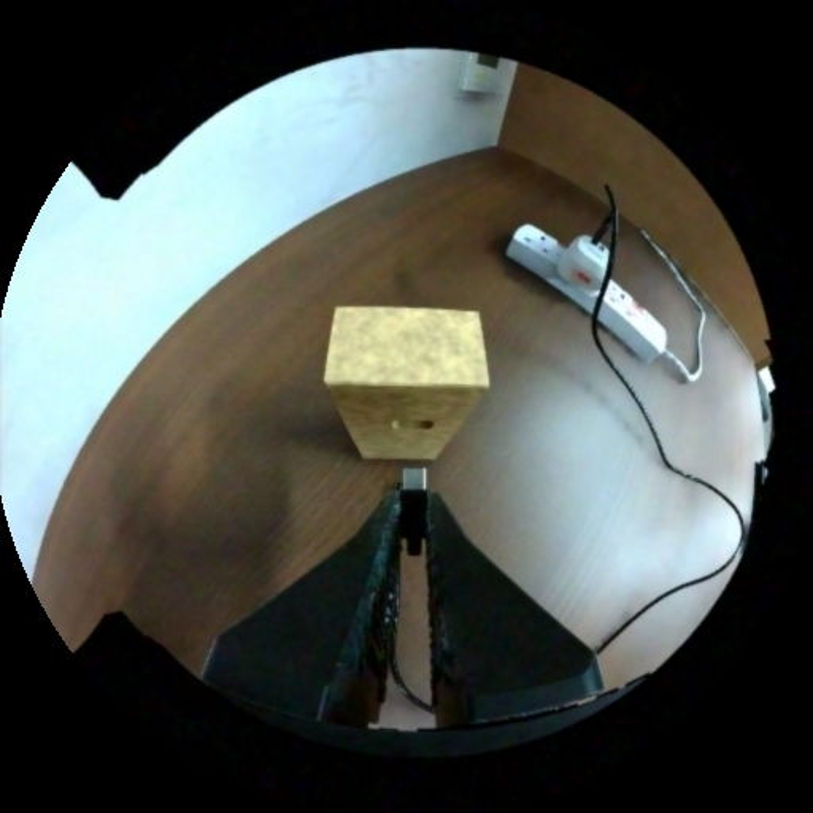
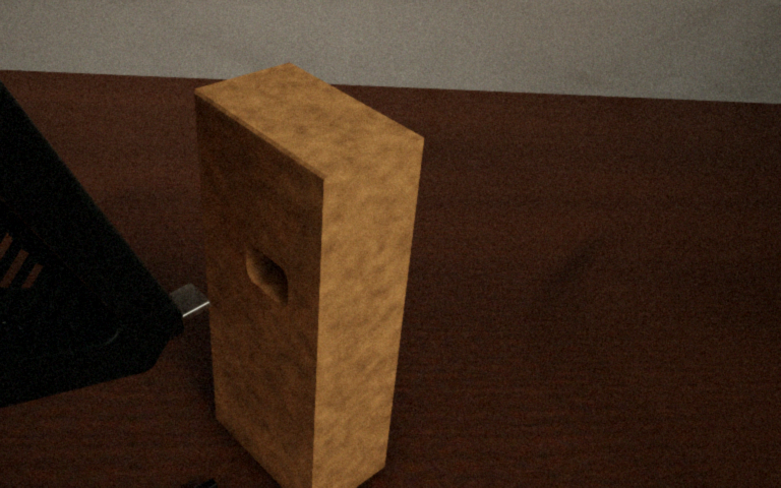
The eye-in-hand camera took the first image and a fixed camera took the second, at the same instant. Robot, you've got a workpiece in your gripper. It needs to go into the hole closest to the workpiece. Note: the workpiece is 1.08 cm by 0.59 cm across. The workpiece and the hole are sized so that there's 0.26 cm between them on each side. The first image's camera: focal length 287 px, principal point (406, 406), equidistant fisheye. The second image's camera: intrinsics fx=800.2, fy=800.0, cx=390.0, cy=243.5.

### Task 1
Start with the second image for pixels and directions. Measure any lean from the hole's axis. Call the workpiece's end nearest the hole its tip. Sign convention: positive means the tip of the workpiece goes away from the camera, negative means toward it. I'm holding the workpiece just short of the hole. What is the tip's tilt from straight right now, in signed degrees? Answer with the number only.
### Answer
-4
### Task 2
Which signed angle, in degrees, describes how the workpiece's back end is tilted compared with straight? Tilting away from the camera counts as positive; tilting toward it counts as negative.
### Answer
+4°
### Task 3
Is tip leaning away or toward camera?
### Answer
toward
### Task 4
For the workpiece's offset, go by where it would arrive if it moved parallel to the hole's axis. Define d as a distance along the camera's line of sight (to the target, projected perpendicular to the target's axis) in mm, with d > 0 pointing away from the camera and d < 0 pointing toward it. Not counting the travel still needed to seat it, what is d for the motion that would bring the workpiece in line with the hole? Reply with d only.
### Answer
2.7
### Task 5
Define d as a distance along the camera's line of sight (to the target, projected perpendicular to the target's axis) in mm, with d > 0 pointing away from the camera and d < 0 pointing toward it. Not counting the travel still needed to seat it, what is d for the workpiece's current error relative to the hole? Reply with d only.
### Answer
-2.7
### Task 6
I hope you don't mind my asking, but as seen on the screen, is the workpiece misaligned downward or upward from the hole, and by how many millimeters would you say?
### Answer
Upward, 2.2 mm
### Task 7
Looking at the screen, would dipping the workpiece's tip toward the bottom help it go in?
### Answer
Yes
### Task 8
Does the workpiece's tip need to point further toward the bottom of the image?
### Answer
Yes
